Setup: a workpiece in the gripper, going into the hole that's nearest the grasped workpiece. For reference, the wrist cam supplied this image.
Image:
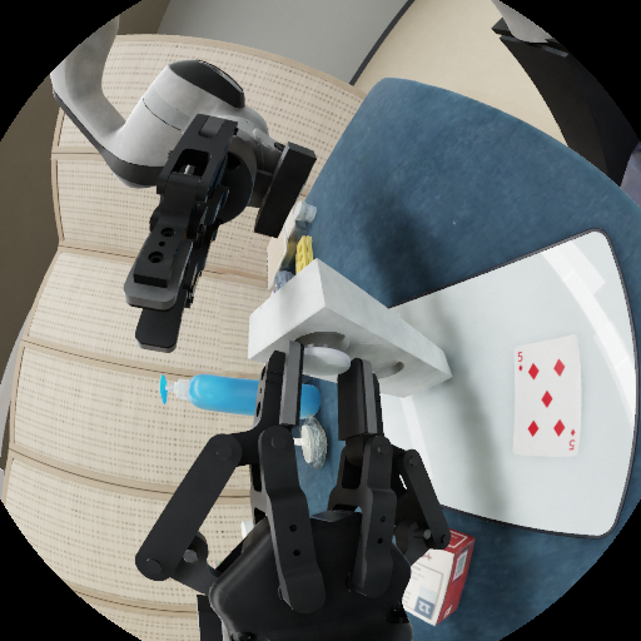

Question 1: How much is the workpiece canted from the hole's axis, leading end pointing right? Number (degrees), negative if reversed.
10
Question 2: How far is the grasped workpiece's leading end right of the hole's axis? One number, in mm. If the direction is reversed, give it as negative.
0
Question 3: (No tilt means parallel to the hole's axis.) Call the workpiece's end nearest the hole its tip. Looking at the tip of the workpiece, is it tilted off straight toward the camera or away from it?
Toward
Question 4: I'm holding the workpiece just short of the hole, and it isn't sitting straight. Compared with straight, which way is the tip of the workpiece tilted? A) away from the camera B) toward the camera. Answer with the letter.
B
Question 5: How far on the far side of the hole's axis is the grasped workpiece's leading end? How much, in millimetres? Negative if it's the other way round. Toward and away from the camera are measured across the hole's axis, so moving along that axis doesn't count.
-2
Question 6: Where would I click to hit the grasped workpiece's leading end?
[320, 351]
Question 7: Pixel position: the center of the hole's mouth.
[319, 347]
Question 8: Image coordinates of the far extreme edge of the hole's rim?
[321, 360]
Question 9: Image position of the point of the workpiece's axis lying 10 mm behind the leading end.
[319, 370]
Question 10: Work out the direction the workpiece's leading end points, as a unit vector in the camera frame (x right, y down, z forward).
[0.05, -0.86, 0.50]
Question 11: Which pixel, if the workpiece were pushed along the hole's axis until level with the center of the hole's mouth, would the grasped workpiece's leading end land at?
[319, 345]
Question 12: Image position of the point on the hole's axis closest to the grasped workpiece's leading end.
[320, 353]
